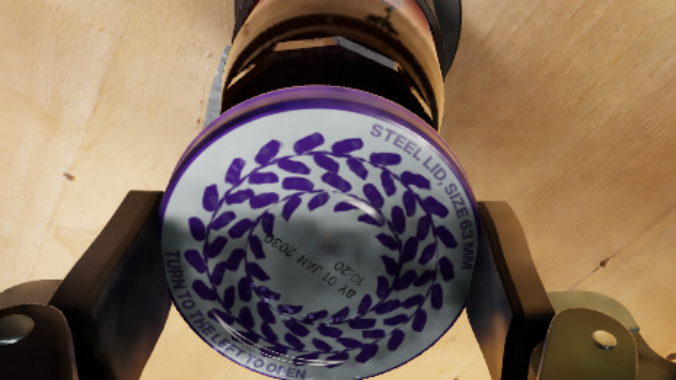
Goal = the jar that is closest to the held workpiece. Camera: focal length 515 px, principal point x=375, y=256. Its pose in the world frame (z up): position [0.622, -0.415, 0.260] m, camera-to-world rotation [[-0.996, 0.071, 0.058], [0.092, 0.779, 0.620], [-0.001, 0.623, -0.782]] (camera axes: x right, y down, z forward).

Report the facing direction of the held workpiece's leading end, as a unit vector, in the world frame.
[0.08, 0.14, -0.99]
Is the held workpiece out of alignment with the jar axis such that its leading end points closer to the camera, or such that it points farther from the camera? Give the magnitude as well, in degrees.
Farther, 9 degrees
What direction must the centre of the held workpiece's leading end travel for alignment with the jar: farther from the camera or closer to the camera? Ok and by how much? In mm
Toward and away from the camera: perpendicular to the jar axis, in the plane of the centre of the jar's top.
Closer, 1 mm
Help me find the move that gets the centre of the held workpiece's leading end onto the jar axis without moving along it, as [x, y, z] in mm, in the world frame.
[2.4, -1.2, 0.0]
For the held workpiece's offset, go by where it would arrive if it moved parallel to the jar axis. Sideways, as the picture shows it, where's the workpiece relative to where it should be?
Too far right
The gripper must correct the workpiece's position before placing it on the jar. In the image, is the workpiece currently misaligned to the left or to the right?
To the right
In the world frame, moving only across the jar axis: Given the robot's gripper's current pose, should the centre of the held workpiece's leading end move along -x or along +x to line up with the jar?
+x
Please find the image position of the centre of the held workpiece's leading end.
x=324, y=244
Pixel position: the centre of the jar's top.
x=325, y=158
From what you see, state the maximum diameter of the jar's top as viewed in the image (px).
224 px
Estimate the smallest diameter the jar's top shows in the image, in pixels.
197 px
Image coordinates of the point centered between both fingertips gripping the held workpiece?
x=325, y=217
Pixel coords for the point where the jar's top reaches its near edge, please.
x=341, y=45
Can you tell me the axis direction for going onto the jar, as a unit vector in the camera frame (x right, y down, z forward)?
[0.00, -0.62, 0.78]
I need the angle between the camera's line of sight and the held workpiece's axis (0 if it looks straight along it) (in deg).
29 degrees
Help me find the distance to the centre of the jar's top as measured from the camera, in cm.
14.3 cm
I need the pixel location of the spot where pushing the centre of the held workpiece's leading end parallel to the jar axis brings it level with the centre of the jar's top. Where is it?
x=335, y=161
